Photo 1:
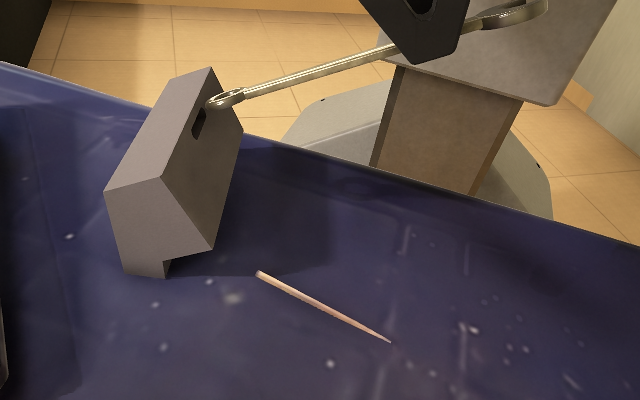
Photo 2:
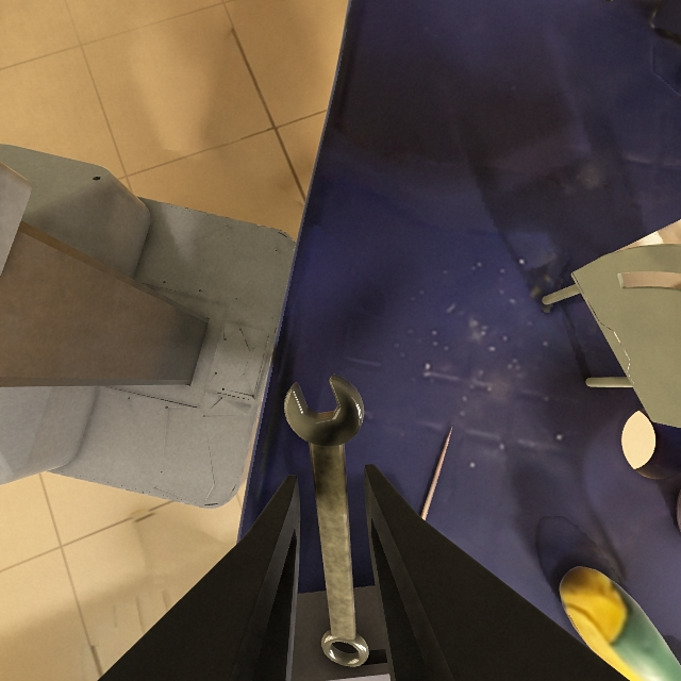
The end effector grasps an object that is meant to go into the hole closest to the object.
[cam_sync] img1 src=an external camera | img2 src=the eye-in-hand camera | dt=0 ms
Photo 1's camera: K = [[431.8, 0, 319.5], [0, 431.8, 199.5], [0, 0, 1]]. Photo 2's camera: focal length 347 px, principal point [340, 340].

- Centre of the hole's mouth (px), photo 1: [199, 123]
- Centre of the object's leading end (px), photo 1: [206, 105]
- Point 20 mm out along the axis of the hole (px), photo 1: [247, 108]
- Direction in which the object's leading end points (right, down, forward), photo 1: [-0.95, 0.22, 0.23]
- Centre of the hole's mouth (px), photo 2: [368, 657]
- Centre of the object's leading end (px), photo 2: [346, 662]
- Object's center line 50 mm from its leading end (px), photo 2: [337, 571]
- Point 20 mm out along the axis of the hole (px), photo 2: [366, 624]
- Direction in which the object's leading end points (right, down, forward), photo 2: [0.06, 0.94, 0.34]
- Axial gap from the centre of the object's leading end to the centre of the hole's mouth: 2 mm
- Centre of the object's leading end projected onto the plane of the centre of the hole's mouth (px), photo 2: [346, 666]
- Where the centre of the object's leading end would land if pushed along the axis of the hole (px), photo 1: [201, 106]
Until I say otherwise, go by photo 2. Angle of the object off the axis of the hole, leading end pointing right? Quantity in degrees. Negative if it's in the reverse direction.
-0.9
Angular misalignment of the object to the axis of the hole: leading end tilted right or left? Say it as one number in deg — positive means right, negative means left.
-0.9
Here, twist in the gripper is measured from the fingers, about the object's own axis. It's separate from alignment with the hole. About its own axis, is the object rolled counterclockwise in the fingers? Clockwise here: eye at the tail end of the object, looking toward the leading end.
No
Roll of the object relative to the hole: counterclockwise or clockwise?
Clockwise
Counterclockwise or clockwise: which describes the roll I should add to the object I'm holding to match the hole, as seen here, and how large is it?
Counterclockwise, 14.5°.
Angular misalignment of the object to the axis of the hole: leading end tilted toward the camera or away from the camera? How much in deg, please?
Away, 0.6°
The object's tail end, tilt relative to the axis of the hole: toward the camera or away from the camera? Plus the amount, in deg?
Toward, 0.6°
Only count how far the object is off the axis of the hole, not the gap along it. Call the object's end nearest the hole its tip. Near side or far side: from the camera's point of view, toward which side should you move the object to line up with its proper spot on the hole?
Far side
